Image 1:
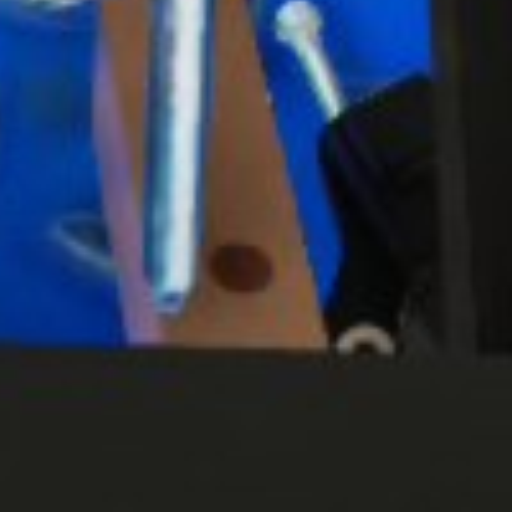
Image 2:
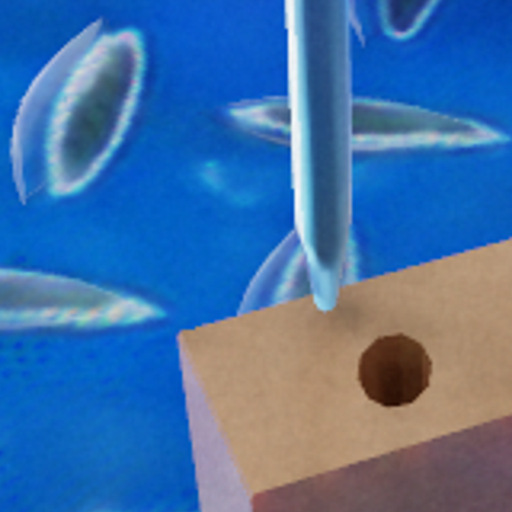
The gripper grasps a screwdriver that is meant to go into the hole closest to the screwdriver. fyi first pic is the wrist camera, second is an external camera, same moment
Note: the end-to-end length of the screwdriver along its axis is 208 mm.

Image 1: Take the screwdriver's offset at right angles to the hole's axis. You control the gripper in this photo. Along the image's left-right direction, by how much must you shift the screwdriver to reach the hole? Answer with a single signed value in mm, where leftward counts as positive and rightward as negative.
-7.4 mm
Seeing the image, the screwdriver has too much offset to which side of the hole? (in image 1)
The left
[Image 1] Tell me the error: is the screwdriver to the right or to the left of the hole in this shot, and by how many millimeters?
To the left, 7.4 millimeters
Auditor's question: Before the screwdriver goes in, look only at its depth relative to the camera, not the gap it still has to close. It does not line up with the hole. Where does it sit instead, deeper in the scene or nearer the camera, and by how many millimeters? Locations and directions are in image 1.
Nearer the camera, 4.9 mm
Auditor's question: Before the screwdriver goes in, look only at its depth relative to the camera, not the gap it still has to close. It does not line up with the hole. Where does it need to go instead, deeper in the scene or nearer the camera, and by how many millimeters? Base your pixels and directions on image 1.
Deeper in the scene, 4.9 mm
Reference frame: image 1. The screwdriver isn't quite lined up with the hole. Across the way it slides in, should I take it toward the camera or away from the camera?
away
